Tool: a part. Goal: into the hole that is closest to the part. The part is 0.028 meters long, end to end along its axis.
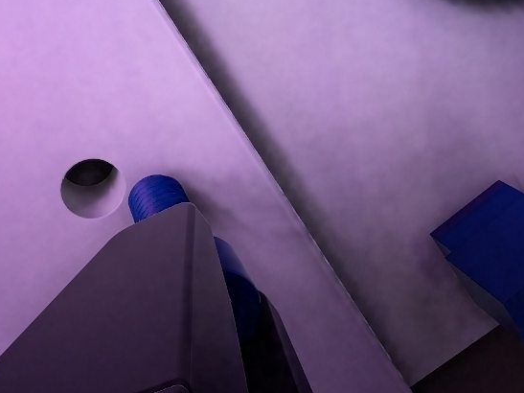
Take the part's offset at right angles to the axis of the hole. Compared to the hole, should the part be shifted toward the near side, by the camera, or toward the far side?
Toward the near side, 3 mm.
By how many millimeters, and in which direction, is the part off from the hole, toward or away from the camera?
3 mm away from the camera
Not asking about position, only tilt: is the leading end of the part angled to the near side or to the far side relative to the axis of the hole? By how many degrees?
near side, 7°
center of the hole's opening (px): (93,189)
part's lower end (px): (156,198)
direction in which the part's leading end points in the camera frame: [-0.25, -0.38, 0.89]
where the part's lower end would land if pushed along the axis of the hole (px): (153,192)
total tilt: 8°
